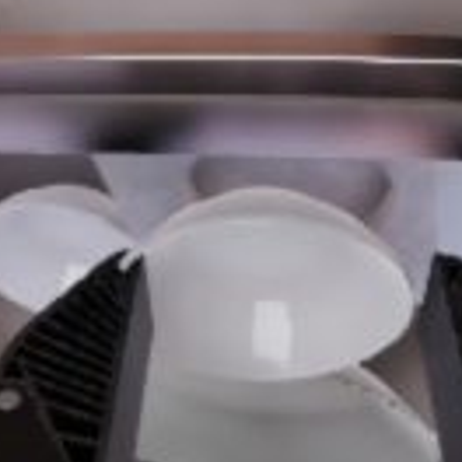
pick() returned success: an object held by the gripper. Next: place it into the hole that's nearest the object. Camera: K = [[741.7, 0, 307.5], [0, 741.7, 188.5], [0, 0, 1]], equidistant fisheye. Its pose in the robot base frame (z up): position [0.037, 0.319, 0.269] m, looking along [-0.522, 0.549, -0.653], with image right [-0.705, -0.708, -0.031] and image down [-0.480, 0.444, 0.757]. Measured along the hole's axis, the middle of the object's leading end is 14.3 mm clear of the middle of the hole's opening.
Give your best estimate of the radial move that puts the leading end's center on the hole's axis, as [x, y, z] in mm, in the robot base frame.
[-8.0, 0.5, 0.0]

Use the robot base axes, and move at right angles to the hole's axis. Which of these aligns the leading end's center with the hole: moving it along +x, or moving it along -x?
-x

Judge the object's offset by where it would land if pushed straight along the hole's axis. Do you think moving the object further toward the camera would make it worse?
Yes

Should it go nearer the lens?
No

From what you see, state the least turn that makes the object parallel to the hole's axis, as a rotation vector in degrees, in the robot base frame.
[-2, 2, 0]
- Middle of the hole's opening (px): (288, 204)
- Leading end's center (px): (263, 232)
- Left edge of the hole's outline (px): (181, 196)
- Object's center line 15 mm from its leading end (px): (263, 283)
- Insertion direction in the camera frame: [0.03, -0.76, 0.65]
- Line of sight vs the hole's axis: 50 deg
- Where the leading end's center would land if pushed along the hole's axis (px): (267, 189)
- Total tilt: 3 deg
